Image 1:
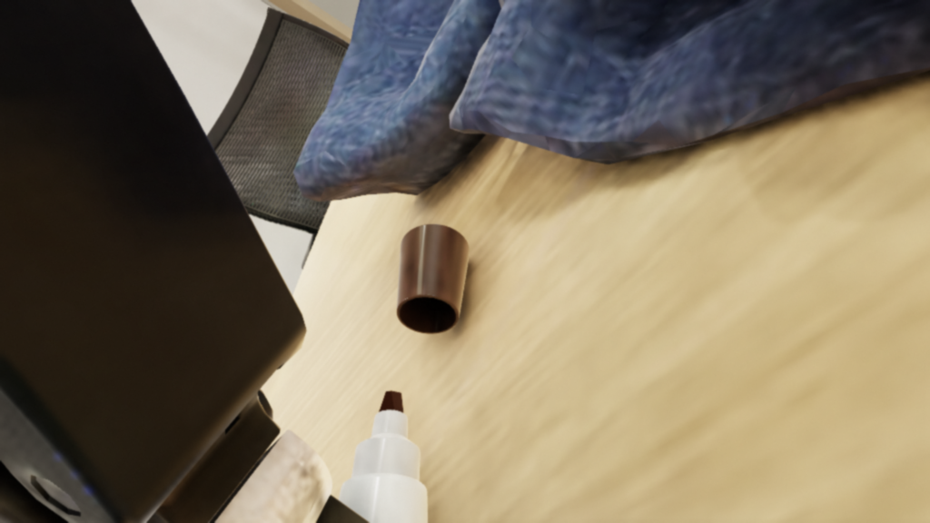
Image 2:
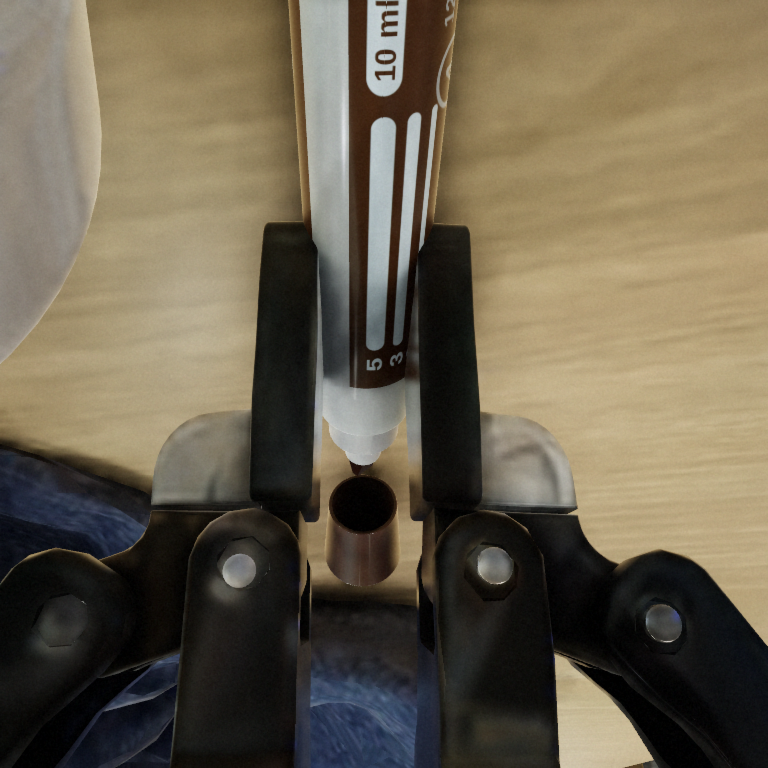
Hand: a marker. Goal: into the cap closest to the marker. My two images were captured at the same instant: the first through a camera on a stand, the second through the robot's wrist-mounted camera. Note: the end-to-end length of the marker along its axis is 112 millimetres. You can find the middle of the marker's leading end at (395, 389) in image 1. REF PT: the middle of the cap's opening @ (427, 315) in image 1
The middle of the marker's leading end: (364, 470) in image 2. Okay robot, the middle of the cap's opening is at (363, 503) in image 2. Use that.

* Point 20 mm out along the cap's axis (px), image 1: (419, 387)
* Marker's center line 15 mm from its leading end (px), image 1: (388, 459)
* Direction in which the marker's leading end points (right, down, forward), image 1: [0.00, -0.74, 0.67]
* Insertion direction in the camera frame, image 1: [0.04, -0.72, 0.70]
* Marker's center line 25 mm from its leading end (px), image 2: (366, 382)
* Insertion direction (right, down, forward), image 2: [-0.03, 0.64, 0.77]
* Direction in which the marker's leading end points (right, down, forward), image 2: [-0.04, 0.68, 0.73]
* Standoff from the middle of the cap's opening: 22.5 mm
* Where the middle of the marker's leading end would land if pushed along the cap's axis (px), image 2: (363, 526)
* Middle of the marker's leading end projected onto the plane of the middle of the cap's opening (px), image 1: (407, 306)

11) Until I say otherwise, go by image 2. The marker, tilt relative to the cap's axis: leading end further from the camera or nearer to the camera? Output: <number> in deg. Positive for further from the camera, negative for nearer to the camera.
-3

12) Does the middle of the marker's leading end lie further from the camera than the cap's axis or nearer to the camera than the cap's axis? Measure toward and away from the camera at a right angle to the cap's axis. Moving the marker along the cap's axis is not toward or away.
Nearer

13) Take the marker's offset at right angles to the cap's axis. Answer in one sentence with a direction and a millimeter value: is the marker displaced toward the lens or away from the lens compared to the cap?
It is displaced 5.7 mm toward the lens.

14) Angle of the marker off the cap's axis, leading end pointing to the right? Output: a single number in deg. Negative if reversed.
0

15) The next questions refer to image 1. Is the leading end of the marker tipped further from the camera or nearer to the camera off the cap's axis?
Nearer

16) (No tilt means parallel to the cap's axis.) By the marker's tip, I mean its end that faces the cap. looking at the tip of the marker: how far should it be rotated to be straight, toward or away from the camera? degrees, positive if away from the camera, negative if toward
+2°
